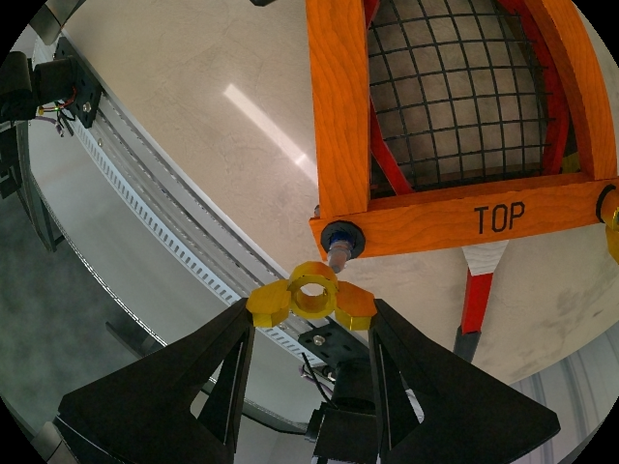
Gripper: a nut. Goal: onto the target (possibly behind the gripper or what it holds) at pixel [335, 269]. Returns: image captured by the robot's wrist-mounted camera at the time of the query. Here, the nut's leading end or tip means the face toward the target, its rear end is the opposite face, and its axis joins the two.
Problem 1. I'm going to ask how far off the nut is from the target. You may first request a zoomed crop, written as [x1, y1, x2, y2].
[270, 240, 380, 350]
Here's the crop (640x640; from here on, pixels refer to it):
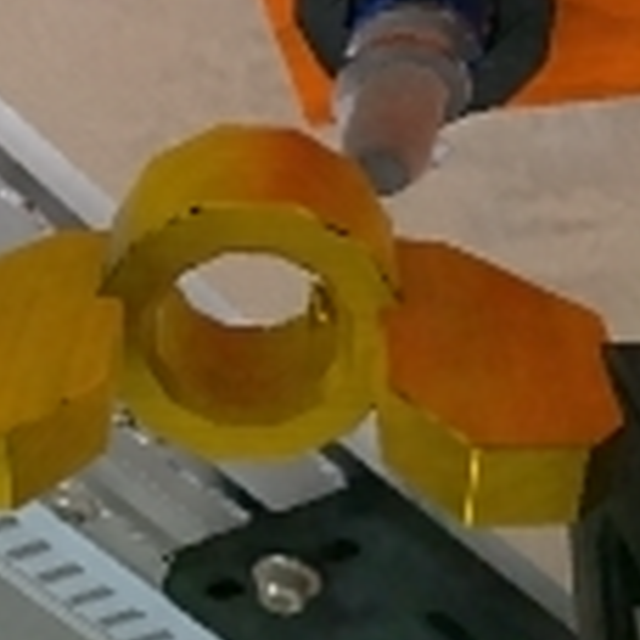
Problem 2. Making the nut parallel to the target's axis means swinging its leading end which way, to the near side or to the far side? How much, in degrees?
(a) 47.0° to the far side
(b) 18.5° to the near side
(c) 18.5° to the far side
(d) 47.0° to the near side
b
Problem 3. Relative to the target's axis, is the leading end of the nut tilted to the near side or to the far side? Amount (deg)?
far side, 18.5°
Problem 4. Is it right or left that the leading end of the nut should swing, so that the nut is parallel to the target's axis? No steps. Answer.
right
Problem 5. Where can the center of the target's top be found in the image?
(378, 175)
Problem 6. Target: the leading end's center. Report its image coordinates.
(252, 248)
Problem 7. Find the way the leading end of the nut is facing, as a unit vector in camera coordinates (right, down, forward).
[0.04, -0.28, 0.96]
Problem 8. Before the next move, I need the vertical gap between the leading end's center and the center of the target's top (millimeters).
10.5 mm
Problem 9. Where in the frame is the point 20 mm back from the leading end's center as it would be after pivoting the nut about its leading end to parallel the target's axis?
(180, 438)
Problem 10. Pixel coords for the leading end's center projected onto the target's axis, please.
(354, 260)
